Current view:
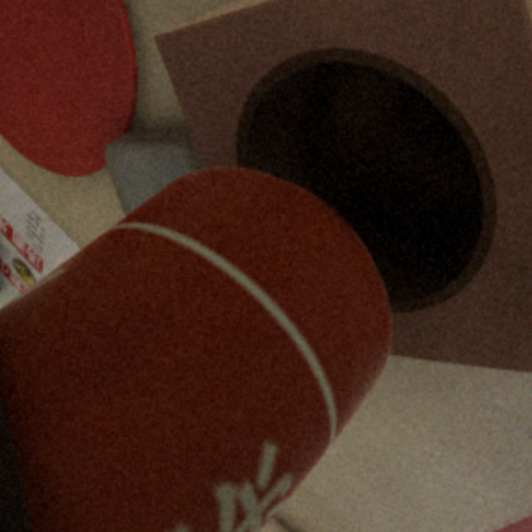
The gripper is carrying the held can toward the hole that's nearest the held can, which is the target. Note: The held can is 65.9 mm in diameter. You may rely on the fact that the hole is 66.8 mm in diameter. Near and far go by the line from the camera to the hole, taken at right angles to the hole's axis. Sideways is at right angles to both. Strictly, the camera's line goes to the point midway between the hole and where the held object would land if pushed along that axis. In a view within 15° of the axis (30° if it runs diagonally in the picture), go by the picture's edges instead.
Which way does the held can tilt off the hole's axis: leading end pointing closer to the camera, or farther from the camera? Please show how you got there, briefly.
If it were straight, the held can would be seen about 49° from end-on
It's seen about 53° from end-on
Its back end leans 53 - 49 = 4° farther from the camera, so its leading end points closer to the camera
Final answer: Closer

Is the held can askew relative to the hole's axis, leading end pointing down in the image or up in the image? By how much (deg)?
Up, 1 degree

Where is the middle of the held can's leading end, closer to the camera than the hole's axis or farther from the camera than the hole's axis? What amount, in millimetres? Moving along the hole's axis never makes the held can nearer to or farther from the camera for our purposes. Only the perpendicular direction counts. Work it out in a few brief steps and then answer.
Leading end at (287, 268), hole at (354, 192)
Gap along the axis ≈ 22.6 mm
Pushed straight in, it lands at (333, 221)
Its miss has a component of 35.8 px farther from the camera
Scale that way ≈ 2.94 px/mm
Offset = 35.8 / 2.94 = 12.2 mm
Final answer: Farther, 12.2 mm
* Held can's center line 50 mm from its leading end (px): (141, 412)
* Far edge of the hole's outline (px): (292, 257)
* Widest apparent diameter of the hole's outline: 266 px
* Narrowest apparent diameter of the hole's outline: 208 px
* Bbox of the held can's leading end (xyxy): [202, 169, 387, 353]
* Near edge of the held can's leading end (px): (343, 211)
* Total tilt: 4 degrees
